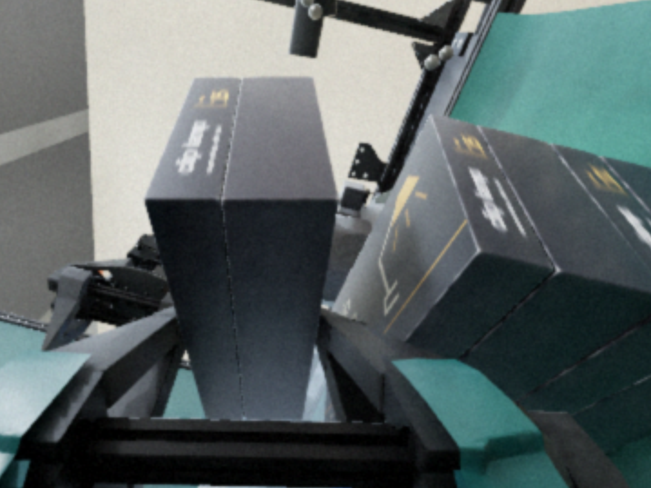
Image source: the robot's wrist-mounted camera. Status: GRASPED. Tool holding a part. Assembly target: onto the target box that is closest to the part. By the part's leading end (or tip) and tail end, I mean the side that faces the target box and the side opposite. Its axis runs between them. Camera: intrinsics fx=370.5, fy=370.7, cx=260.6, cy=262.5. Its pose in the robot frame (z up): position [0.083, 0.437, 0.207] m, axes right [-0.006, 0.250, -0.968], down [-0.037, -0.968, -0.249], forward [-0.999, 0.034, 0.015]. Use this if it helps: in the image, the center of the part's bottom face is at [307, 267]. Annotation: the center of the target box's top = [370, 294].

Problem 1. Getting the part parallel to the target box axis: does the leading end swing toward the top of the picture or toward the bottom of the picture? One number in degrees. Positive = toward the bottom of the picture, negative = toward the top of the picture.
14.0
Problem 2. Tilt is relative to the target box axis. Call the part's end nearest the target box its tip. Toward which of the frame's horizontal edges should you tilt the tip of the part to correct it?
Toward the bottom edge
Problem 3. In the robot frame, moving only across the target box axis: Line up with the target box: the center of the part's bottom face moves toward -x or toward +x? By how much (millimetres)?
Hard to tell from this view: probably between 8.0 mm -x and 5.0 mm +x. A closer look or another angle would help.
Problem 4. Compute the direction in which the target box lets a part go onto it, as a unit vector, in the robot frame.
[0.00, 0.00, -1.00]
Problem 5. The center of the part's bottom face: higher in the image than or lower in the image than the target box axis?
higher
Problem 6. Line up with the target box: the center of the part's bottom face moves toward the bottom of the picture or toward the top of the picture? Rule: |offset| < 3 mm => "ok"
down
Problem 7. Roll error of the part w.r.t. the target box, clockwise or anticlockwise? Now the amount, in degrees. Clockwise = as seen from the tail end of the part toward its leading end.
clockwise, 0.4°
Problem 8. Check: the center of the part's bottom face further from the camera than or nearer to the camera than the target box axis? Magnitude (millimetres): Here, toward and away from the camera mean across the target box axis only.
Can't tell exactly from this view: probably between 11.0 mm nearer and 2.0 mm further. A closer look or another angle would help.
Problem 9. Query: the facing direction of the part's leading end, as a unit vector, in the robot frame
[0.02, 0.24, -0.97]
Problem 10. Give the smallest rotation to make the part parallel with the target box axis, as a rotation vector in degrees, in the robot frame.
[-14, 1, 0]
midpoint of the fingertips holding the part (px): [253, 310]
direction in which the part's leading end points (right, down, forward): [1.00, 0.01, -0.03]
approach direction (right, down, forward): [0.97, 0.25, -0.02]
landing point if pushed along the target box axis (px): [373, 284]
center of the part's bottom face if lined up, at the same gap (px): [304, 277]
